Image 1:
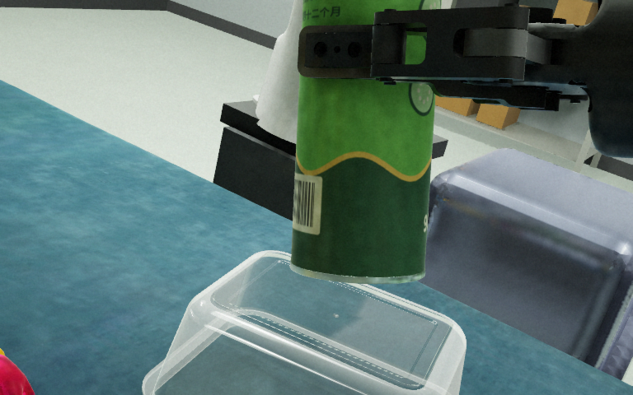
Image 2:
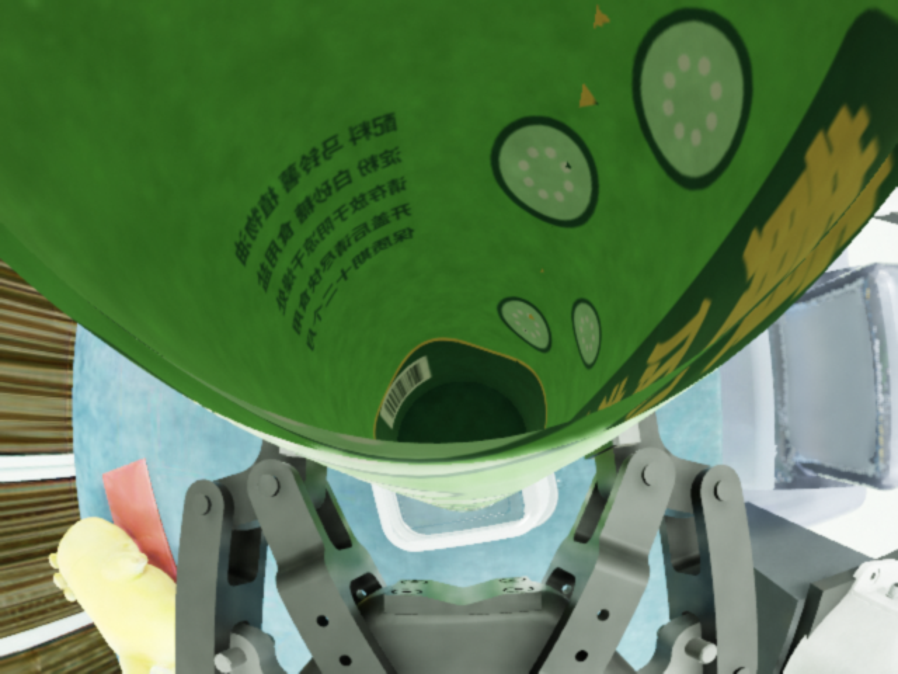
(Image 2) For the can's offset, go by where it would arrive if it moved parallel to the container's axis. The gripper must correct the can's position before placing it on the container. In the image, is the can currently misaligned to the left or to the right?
To the right

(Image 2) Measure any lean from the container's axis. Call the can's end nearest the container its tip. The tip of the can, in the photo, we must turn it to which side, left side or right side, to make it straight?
right

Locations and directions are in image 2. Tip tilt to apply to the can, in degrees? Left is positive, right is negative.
-7°

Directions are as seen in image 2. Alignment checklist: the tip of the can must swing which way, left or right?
right

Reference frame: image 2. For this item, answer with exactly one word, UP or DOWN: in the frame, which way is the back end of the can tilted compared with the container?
UP

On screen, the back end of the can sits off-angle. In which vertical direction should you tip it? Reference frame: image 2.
Down

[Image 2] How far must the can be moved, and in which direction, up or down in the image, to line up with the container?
2 mm down
